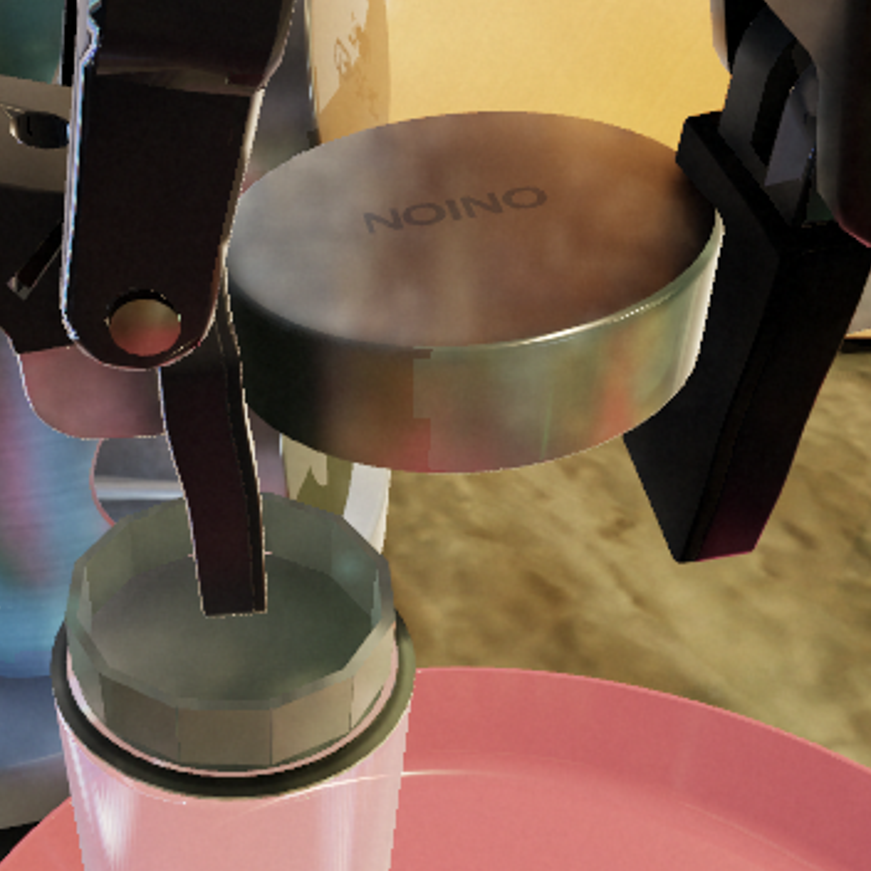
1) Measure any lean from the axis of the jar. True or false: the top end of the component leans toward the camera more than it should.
True
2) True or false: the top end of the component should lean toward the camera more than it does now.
False
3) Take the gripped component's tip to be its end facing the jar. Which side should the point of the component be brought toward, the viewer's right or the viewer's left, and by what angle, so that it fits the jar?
The viewer's left, 4°
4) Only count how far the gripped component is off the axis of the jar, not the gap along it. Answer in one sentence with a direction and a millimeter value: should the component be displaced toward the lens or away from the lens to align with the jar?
It should be displaced 6.6 mm toward the lens.
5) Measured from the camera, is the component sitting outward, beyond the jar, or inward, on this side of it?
Outward
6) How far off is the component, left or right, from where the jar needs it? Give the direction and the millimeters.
21.7 mm right
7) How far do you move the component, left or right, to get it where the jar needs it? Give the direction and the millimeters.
21.7 mm left
